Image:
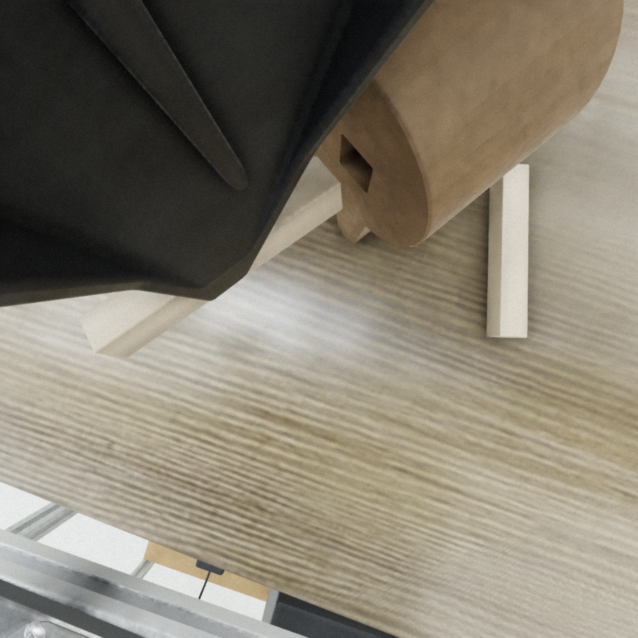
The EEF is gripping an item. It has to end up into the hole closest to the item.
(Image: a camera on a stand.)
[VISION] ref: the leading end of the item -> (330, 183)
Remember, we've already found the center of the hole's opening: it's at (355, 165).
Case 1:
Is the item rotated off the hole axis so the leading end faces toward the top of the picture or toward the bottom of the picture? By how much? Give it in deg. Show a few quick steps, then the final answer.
Leading end at (330, 183)
50 mm back along its center line: (165, 296)
If it were straight, that would be at (174, 308)
The difference has a component of 14.8 px toward the top of the picture
At about 4.29 px/mm, that's 14.8 / 4.29 = 3.4 mm
Its tail end leans asin(3.4 / 50) = 4° that way, so its leading end points toward the bottom of the picture
=> down, 4°
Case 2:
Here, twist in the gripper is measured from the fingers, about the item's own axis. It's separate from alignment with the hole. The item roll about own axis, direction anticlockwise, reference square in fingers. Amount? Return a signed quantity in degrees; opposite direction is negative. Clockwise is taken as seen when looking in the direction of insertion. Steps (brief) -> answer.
Across its leading end, its midline runs from (318, 170) to (342, 197)
Square in the fingers, that would run from (318, 169) to (342, 197)
So it's rolled about 2° anticlockwise
=> 2
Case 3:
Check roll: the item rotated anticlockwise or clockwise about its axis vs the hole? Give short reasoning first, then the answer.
Across its leading end, its midline runs from (318, 170) to (342, 197)
Matched to the hole, that would run from (318, 167) to (342, 199)
So it's rolled about 11° anticlockwise
=> anticlockwise
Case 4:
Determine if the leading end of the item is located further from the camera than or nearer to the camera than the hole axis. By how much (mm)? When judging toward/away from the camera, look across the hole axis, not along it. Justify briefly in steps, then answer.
Leading end at (330, 183), hole at (355, 165)
Gap along the axis ≈ 7.6 mm
Pushed straight in, it lands at (353, 164)
Its miss has a component of 0.9 px further from the camera
Scale that way ≈ 1.63 px/mm
Offset = 0.9 / 1.63 = 0.6 mm
=> further, 0.6 mm
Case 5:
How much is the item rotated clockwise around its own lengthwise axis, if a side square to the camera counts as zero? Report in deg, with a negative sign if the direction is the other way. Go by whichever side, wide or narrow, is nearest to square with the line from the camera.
-34
